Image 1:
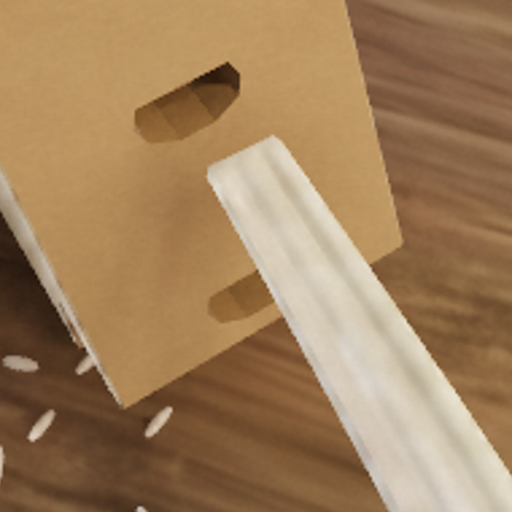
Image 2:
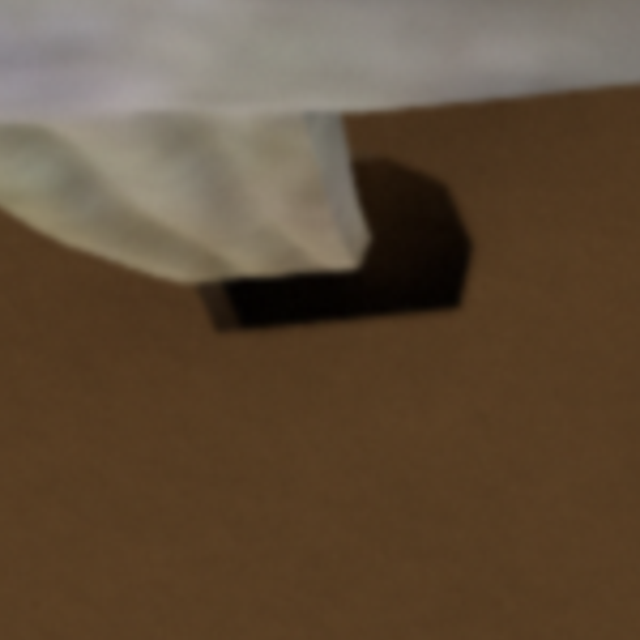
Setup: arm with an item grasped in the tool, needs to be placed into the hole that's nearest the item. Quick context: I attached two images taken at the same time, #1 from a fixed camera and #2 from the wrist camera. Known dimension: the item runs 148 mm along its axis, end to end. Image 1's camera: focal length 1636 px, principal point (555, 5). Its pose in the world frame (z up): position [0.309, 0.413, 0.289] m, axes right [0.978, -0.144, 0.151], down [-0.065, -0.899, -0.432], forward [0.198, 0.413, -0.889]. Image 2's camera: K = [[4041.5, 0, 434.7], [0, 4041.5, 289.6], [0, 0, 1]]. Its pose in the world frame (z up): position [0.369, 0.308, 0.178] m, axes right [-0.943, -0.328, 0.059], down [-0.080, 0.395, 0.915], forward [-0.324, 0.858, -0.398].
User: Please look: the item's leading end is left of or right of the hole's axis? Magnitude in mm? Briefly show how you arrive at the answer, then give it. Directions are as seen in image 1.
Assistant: Leading end at (244, 158), hole at (190, 108)
Gap along the axis ≈ 12.3 mm
Pushed straight in, it lands at (201, 100)
Its miss has a component of 13.5 px right
Scale that way ≈ 7.91 px/mm
Offset = 13.5 / 7.91 = 1.7 mm
Answer: right, 1.7 mm
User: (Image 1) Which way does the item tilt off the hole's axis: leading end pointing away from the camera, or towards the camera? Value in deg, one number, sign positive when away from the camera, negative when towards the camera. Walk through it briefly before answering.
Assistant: Leading end at (244, 158)
50 mm back along its center line: (435, 466)
If it were straight, that would be at (456, 446)
The difference has a component of 3.2 px away from the camera
At about 4.55 px/mm, that's 3.2 / 4.55 = 0.7 mm
Its back end leans asin(0.7 / 50) = 1° that way, so its leading end points towards the camera
Answer: -1
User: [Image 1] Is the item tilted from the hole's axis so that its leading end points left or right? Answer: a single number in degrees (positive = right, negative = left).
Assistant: 3
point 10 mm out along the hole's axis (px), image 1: (224, 156)
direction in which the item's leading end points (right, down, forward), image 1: [-0.52, -0.60, 0.61]
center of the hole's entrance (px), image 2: (329, 237)
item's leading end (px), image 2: (271, 242)
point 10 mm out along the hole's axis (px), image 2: (308, 233)
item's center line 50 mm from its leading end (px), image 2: (182, 180)
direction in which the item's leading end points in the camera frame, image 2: [0.03, 0.04, 1.00]
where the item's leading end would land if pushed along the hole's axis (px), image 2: (298, 246)
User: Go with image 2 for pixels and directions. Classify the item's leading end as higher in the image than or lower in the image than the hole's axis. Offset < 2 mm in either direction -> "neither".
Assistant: neither
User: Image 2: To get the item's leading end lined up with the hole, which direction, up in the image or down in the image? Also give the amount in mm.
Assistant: up, 0.5 mm
